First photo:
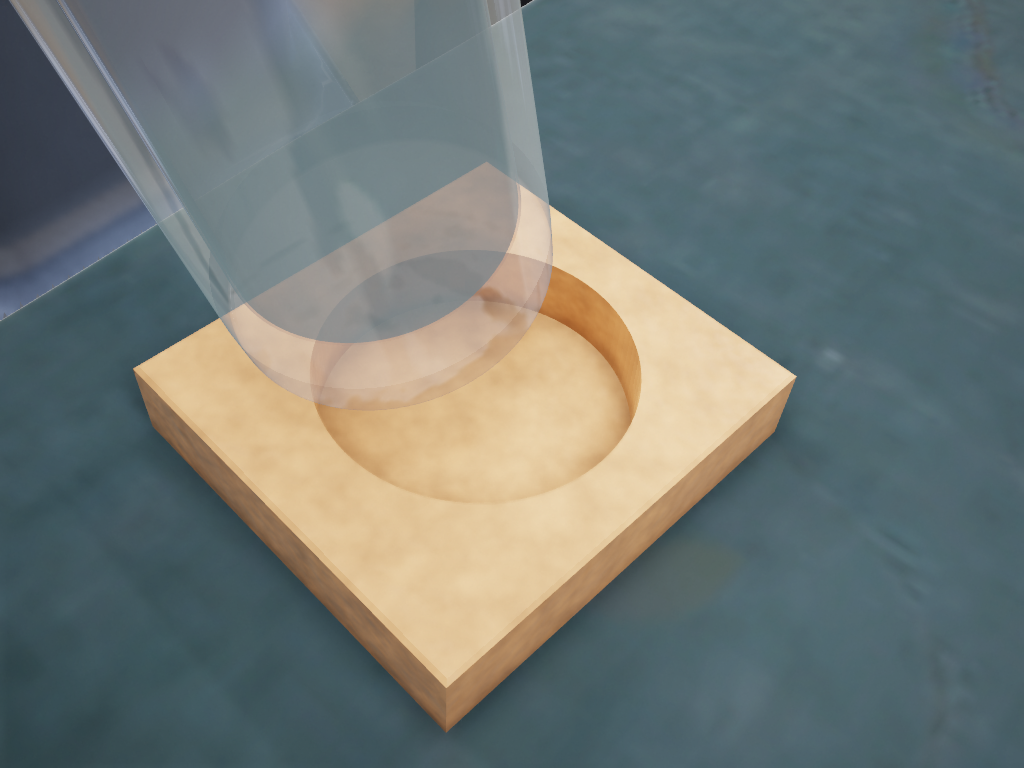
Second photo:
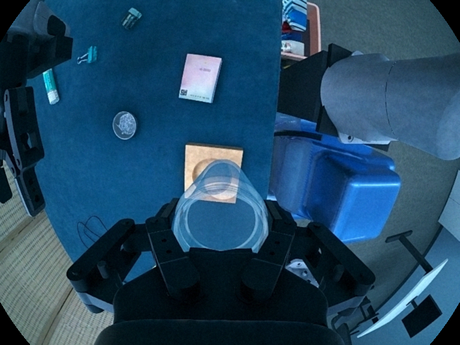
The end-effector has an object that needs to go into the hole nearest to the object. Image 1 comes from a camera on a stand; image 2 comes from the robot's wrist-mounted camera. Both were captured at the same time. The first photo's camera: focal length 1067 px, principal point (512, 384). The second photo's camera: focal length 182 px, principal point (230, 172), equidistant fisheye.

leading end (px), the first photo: (389, 266)
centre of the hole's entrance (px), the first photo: (477, 364)
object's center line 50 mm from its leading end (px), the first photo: (321, 85)
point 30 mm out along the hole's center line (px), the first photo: (481, 260)
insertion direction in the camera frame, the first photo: [-0.05, 0.64, 0.77]
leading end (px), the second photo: (223, 179)
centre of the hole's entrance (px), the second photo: (211, 177)
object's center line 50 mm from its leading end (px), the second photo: (222, 186)
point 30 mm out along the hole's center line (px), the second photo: (210, 185)
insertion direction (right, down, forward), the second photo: [-0.01, -0.38, 0.92]
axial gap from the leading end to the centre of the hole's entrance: 0.0188 m
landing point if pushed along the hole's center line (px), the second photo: (223, 174)
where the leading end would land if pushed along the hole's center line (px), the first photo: (392, 329)
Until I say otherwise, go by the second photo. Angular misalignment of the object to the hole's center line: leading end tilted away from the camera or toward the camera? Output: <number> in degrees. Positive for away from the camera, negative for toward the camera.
14.1
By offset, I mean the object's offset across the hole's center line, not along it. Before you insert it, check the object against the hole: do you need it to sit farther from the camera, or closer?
Farther
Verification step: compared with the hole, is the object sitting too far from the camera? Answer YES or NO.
NO
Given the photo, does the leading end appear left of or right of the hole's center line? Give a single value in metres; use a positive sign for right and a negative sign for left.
0.0190
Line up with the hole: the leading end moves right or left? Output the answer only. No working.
left
